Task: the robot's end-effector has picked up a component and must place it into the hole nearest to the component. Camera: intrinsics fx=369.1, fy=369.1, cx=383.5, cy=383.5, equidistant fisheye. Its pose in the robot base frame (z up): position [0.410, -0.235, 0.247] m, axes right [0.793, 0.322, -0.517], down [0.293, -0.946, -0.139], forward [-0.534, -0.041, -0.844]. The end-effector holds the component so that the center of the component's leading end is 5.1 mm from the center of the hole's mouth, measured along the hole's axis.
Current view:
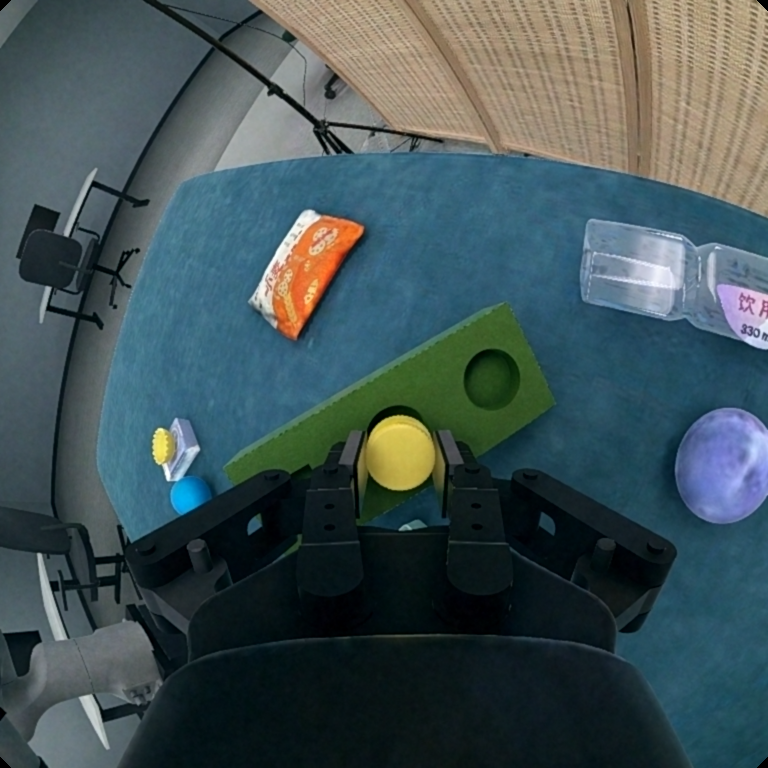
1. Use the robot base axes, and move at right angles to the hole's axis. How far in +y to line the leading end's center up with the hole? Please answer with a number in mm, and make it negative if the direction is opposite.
3.2

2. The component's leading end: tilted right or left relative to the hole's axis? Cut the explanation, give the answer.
Right

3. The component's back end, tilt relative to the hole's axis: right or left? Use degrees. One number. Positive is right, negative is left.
-8

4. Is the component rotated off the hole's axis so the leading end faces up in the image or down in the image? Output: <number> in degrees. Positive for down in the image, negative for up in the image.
0

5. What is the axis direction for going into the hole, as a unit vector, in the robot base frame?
[-0.64, 0.00, -0.77]

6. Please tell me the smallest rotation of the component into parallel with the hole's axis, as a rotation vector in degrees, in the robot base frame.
[-2, 8, 1]

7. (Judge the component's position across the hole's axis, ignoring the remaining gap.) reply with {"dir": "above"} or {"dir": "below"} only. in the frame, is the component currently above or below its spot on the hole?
{"dir": "below"}

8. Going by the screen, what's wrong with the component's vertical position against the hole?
It's low

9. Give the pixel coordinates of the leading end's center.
(400, 446)

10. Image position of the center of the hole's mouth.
(398, 437)

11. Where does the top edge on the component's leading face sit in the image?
(400, 415)

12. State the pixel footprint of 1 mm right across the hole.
2.1

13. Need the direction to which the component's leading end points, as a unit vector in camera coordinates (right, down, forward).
[0.04, -0.07, 1.00]

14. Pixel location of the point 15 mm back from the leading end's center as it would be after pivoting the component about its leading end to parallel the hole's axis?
(405, 455)

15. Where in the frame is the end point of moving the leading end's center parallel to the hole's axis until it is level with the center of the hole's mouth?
(398, 444)

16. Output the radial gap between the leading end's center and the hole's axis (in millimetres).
3.4 mm
